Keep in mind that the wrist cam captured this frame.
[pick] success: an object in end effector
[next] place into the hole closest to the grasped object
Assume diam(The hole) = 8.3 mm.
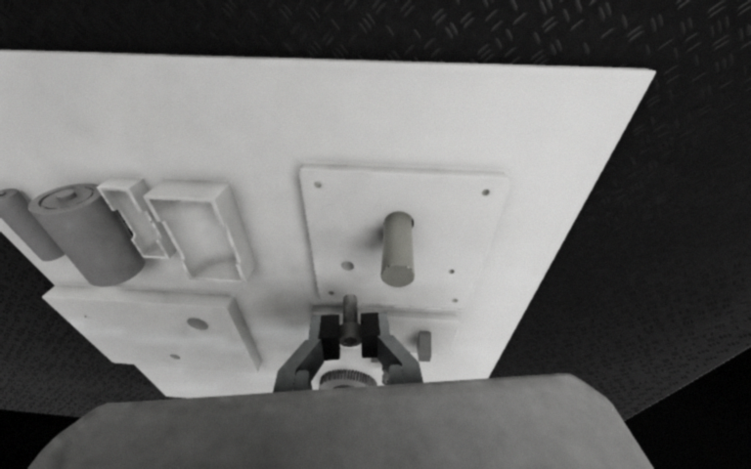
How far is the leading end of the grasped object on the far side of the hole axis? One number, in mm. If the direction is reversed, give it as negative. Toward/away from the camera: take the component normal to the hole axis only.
1.3
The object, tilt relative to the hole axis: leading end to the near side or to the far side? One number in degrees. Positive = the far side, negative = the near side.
-1
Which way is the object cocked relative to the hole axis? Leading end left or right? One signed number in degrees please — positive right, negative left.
-8
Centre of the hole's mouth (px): (347, 266)
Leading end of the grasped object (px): (350, 298)
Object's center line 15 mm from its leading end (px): (350, 319)
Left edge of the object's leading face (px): (343, 297)
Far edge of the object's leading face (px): (349, 302)
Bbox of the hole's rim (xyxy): [341, 261, 353, 270]
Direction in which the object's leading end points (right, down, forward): [-0.07, -0.66, 0.75]
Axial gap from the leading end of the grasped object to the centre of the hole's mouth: 25.0 mm
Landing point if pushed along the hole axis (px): (355, 268)
